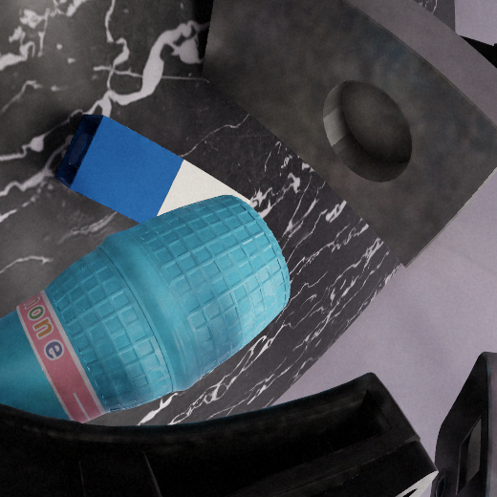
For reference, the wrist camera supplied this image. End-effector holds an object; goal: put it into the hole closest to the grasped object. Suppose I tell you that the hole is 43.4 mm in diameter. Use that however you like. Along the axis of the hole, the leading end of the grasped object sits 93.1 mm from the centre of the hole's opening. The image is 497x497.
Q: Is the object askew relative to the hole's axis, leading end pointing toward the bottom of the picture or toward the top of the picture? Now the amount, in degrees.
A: down, 7°

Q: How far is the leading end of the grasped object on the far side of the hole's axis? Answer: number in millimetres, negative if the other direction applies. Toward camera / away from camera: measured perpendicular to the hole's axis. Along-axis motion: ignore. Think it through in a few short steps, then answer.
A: Leading end at (257, 249), hole at (365, 132)
Gap along the axis ≈ 93.1 mm
Pushed straight in, it lands at (393, 124)
Its miss has a component of 26.5 px nearer to the camera
Scale that way ≈ 1.88 px/mm
Offset = 26.5 / 1.88 = 14.1 mm
=> -14.1

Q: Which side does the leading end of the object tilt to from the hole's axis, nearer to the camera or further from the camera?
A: nearer

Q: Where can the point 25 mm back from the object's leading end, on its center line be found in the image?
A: (185, 291)

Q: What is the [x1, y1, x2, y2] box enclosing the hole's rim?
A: [323, 80, 411, 182]

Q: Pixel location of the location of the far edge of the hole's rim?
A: (339, 158)

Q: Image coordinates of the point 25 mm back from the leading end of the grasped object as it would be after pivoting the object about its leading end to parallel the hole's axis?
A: (196, 298)

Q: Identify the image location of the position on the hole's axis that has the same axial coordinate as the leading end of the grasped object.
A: (226, 250)

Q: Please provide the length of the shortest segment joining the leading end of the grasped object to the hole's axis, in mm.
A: 15.1 mm
